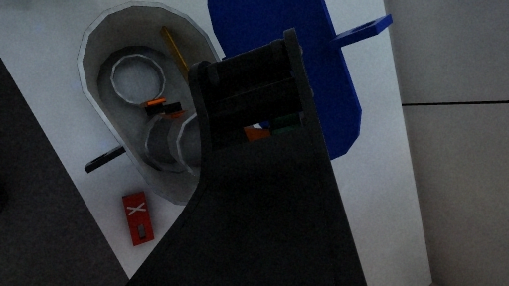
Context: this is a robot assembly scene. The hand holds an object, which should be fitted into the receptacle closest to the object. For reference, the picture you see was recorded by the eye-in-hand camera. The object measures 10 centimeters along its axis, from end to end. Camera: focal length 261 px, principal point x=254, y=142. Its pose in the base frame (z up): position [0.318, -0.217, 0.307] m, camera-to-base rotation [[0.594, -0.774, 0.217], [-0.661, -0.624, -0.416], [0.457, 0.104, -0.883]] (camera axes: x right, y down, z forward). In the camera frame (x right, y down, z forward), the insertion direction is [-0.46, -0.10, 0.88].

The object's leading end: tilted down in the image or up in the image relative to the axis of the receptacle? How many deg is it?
1 degree down
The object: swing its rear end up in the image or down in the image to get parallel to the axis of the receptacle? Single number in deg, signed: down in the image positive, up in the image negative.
1
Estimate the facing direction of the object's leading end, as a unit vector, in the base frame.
[0.00, -0.01, -1.00]
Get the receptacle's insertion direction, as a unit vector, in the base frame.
[0.00, 0.00, -1.00]
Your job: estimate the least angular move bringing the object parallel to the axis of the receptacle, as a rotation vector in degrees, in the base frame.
[1, 0, 0]
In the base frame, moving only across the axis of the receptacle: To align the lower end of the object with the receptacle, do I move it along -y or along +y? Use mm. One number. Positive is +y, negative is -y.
-1.9
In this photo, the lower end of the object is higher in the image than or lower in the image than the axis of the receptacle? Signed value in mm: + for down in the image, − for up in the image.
-8.6
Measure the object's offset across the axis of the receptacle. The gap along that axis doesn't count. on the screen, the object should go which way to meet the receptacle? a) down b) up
a
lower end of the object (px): x=198, y=139
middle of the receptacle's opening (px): x=177, y=143
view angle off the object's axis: 15 degrees
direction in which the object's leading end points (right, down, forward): [-0.45, -0.09, 0.89]
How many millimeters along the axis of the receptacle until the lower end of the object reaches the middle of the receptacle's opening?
Hard to tell from nearly end-on: roughly 34 to 62 mm. A side view would settle it.
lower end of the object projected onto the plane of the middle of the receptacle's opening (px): x=183, y=134
